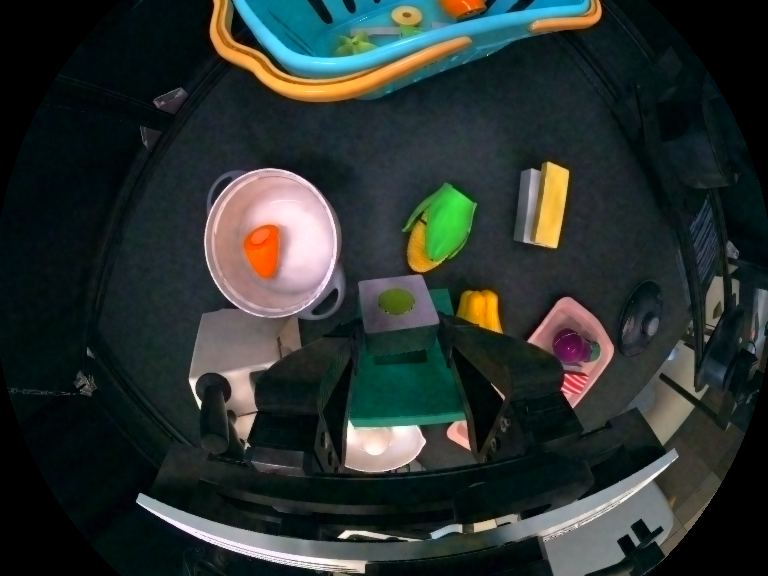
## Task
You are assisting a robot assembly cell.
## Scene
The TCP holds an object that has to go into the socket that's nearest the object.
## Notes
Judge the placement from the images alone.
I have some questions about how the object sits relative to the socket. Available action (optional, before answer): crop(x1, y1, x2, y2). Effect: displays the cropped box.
crop(280, 260, 480, 460)
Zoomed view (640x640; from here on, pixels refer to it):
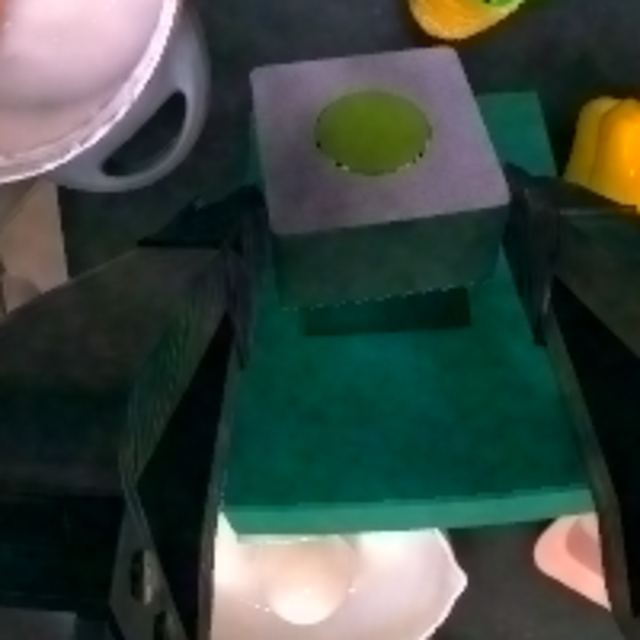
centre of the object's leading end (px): (370,212)
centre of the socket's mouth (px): (384,259)
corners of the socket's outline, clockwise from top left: (301,199), (460,188), (478,326), (298,337)
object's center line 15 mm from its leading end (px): (371,156)
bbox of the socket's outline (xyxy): [298, 188, 478, 337]
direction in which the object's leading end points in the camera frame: [0.02, 0.73, 0.69]
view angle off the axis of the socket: 36 deg
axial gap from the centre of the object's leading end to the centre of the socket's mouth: 35.0 mm
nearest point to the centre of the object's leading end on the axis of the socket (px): (376,151)
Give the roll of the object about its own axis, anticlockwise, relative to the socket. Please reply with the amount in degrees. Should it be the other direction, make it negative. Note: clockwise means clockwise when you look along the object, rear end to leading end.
8
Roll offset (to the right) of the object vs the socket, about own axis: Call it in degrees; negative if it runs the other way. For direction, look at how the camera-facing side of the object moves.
8
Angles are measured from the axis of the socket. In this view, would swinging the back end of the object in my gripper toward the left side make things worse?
No
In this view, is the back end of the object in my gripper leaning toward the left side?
No
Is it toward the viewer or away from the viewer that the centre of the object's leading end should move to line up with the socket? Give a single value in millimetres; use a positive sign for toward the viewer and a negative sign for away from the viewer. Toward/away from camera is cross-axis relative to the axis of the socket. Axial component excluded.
-14.8
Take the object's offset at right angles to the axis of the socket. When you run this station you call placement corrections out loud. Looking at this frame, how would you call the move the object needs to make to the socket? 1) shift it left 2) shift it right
2
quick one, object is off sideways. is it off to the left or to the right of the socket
to the left
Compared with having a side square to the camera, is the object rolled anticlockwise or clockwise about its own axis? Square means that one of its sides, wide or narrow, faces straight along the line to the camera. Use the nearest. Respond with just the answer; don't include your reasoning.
anticlockwise
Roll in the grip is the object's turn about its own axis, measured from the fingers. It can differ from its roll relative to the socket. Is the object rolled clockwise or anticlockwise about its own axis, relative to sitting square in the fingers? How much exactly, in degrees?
anticlockwise, 7 deg
